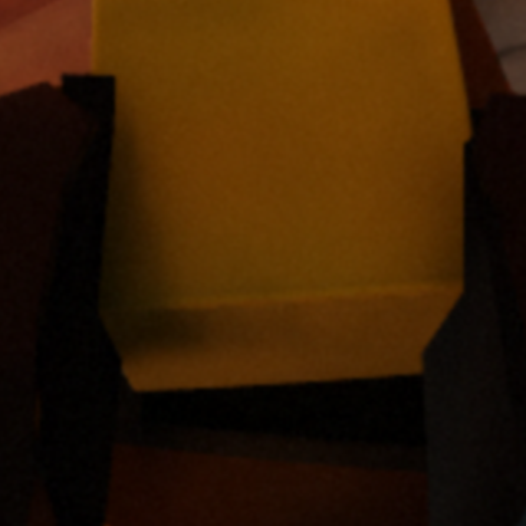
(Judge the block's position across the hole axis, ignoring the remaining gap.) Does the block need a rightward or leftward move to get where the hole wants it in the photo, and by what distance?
Rightward, 2 mm

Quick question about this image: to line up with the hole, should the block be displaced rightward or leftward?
It should be displaced rightward.

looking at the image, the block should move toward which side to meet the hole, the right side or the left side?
the right side

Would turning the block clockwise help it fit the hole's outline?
Yes.

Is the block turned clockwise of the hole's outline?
No.

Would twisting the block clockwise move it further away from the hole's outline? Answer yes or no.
No

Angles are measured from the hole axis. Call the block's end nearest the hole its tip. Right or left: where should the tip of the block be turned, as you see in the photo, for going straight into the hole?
right

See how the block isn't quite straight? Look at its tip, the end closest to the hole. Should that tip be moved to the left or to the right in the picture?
Right

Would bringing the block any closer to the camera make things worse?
No

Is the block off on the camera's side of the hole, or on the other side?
the other side
